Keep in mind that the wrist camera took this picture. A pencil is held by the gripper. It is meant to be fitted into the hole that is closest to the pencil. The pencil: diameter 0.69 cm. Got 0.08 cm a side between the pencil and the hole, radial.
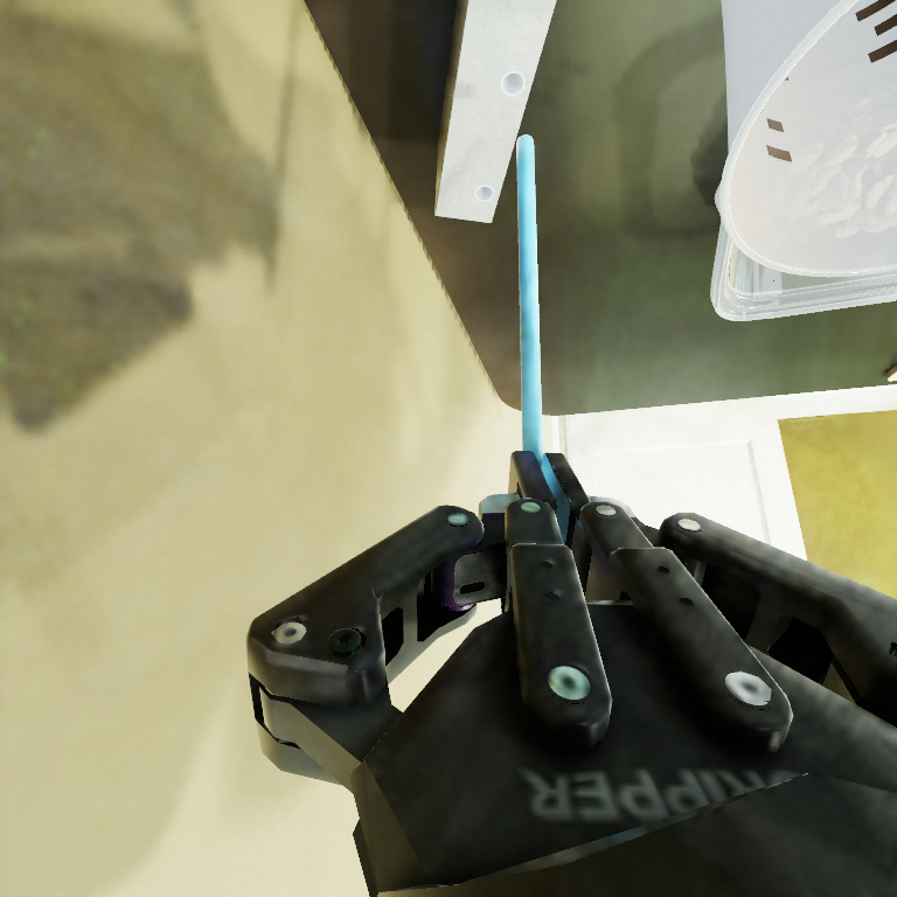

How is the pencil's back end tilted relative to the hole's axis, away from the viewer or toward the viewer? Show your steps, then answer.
If it were straight, the pencil would be seen about 39° from end-on
It's seen about 45° from end-on
Its back end leans 45 - 39 = 6° away from the viewer, so its leading end points toward the viewer
=> away
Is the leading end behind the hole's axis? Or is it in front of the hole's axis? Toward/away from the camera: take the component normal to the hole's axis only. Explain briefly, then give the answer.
Leading end at (525, 140), hole at (513, 83)
Gap along the axis ≈ 27.6 mm
Pushed straight in, it lands at (523, 93)
Its miss has a component of 11.0 px away from the viewer
Scale that way ≈ 2.36 px/mm
Offset = 11.0 / 2.36 = 4.7 mm
=> behind
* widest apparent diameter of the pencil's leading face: 18 px
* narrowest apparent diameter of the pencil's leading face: 14 px
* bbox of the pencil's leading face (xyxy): [516, 133, 533, 147]
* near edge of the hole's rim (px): (512, 73)
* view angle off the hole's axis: 34 degrees
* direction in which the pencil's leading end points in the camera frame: [0.02, -0.97, 0.25]
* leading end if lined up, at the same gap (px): (513, 131)
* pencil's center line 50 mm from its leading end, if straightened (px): (527, 238)
